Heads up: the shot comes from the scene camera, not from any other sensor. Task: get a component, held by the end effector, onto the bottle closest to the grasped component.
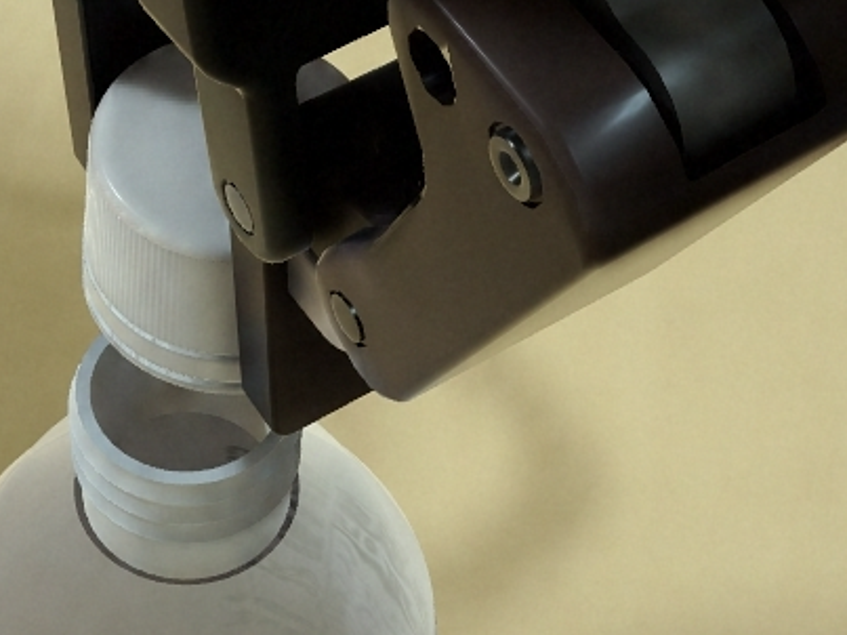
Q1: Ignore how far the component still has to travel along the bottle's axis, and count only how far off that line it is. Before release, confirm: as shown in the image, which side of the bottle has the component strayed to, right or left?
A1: Right
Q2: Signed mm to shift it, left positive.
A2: 5 mm
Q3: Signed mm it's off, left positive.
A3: -5 mm
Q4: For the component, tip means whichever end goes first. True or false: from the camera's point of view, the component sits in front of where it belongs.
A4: False
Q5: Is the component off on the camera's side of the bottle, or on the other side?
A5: the other side
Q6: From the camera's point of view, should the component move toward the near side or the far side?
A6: Toward the near side.
